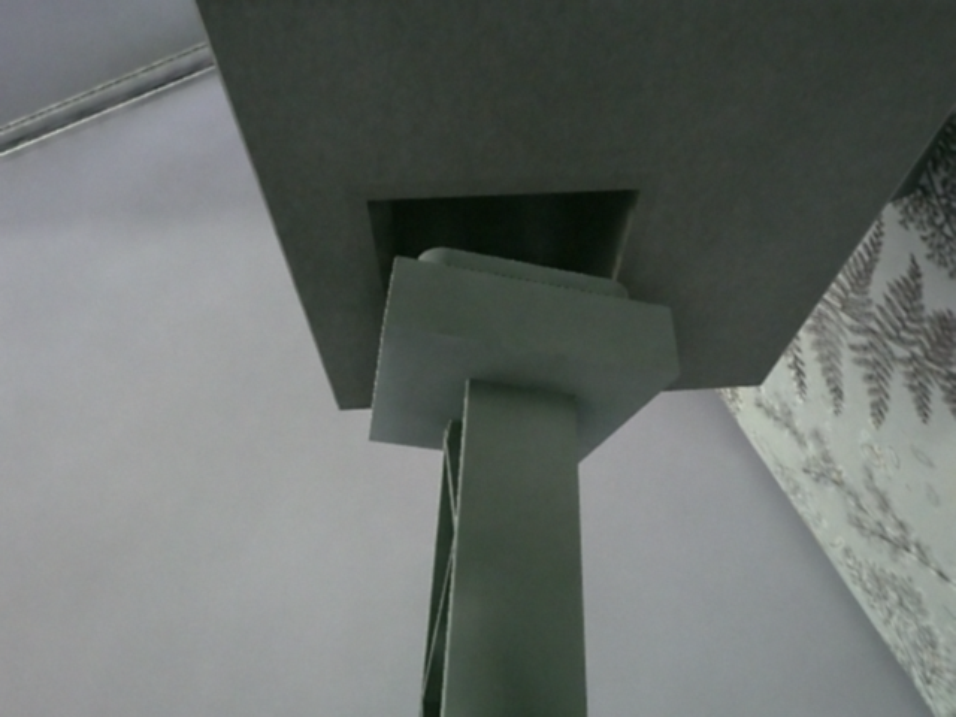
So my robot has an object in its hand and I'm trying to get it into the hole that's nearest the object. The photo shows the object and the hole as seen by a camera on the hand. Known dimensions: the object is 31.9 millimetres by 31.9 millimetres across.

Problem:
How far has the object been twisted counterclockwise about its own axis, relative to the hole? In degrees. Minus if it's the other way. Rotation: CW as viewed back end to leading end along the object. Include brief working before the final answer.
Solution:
Across its leading end, its midline runs from [408, 306] to [594, 338]
Matched to the hole, that would run from [408, 318] to [600, 327]
So it's rolled about 12° clockwise
Answer: -12

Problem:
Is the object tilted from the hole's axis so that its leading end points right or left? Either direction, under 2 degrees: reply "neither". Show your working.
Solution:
Leading end at [503, 322]
30 mm back along its center line: [494, 543]
If it were straight, that would be at [531, 532]
The difference has a component of 39.4 px left
At about 9.16 px/mm, that's 39.4 / 9.16 = 4.3 mm
Its back end leans asin(4.3 / 30) = 8° that way, so its leading end points right
Answer: right

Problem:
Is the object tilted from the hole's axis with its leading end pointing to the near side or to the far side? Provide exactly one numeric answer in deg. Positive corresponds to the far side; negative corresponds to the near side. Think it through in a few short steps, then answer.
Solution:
If it were straight, the object would be seen about 48° from end-on
It's seen about 56° from end-on
Its back end leans 56 - 48 = 8° to the far side, so its leading end points to the near side
Answer: -8

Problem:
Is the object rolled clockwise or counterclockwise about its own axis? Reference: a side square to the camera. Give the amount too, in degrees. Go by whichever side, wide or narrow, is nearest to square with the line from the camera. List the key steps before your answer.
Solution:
Across its leading end, its midline runs from [408, 306] to [594, 338]
Square to the camera, that would run from [408, 319] to [600, 326]
So it's rolled about 14° clockwise
Answer: 14 degrees clockwise

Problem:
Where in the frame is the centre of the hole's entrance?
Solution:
[500, 293]

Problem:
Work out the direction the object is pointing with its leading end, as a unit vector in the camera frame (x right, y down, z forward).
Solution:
[0.06, -0.86, 0.51]

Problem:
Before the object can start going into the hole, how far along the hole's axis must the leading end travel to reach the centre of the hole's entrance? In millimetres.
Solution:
5.8 mm

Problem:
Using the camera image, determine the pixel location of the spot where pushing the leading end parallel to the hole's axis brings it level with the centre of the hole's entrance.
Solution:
[499, 293]

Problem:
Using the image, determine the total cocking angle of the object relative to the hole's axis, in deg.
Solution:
11
